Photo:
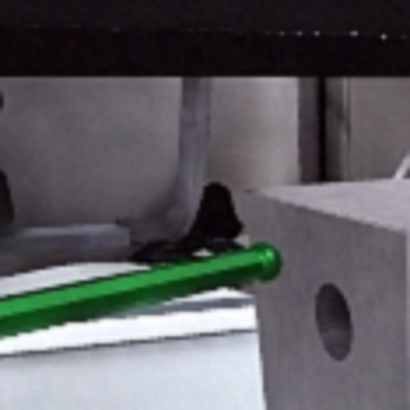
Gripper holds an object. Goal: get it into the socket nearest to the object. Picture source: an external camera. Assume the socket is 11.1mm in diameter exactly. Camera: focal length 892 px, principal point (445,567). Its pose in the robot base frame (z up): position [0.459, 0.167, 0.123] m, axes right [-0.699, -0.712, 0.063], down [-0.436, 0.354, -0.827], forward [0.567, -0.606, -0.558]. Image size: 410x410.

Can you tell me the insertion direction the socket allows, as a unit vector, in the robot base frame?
[-0.17, -0.99, 0.00]
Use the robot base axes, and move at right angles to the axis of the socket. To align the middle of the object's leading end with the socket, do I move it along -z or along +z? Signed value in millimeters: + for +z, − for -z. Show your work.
Move toward the bottom of the picture ≈ 9.5 mm, along [-0.32, 0.06, -0.95]
Move to the far side ≈ -1.9 mm, along [0.93, -0.16, -0.33]
z: 9.5 × -0.95 + -1.9 × -0.33 = -8.4 mm
Answer: -8.4
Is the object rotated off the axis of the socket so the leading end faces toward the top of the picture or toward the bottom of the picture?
up
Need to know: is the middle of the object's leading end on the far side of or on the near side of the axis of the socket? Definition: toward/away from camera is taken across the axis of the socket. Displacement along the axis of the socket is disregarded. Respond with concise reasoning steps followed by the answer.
Leading end at (277,259), socket at (333,322)
Gap along the axis ≈ 6.2 mm
Pushed straight in, it lands at (316,255)
Its miss has a component of 6.1 px to the far side
Scale that way ≈ 3.13 px/mm
Offset = 6.1 / 3.13 = 1.9 mm
Answer: far side
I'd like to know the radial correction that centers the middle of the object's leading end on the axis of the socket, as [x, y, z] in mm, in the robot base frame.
[-4.9, 0.8, -8.3]
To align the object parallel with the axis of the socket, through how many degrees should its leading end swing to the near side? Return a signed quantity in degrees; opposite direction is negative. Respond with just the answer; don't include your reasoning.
16
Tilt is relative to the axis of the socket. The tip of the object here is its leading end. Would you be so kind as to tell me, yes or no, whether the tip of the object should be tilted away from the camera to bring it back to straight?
No
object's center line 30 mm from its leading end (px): (87,299)
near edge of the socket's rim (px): (351,321)
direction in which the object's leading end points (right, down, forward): [0.62, -0.39, 0.68]
